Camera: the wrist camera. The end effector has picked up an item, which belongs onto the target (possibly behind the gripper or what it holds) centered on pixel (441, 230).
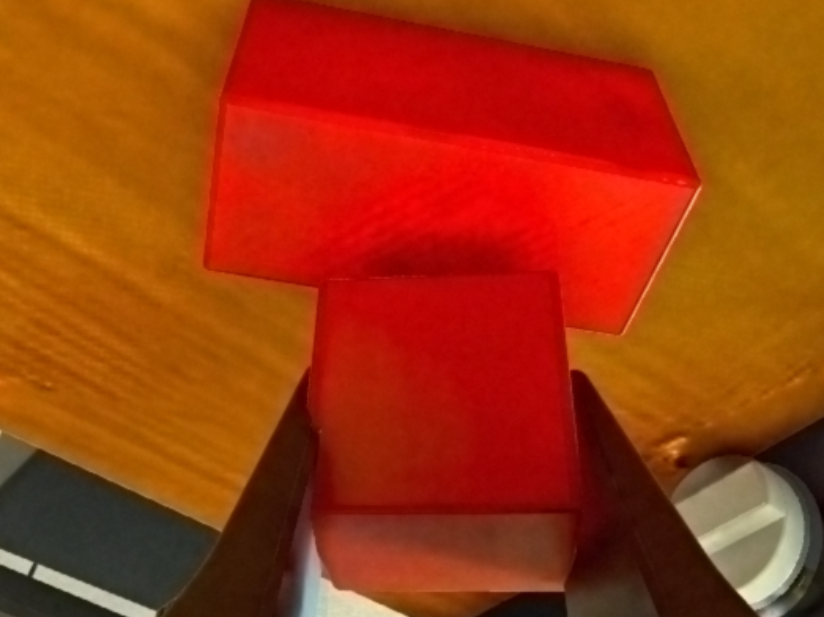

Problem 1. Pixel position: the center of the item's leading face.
[443, 333]
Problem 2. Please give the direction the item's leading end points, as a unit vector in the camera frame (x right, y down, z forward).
[0.03, -0.79, 0.61]
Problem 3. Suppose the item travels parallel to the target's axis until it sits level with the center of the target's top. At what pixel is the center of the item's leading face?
[442, 302]
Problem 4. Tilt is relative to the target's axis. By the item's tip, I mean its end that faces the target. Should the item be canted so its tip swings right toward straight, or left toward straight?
Left
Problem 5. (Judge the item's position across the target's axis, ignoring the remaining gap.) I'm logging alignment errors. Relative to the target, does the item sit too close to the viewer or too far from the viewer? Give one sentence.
It sits too far from the viewer.
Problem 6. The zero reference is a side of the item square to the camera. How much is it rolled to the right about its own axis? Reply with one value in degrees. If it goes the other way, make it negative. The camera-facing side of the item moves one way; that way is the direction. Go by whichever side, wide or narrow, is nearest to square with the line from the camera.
-3
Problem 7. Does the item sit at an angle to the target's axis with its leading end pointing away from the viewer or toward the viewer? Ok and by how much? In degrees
toward, 14°
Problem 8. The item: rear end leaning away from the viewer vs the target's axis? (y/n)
yes
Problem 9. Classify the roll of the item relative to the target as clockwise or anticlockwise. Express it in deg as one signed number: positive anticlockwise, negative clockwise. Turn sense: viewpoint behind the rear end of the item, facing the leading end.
17
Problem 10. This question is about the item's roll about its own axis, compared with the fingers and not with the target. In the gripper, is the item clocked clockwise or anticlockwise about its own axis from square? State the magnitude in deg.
anticlockwise, 6°
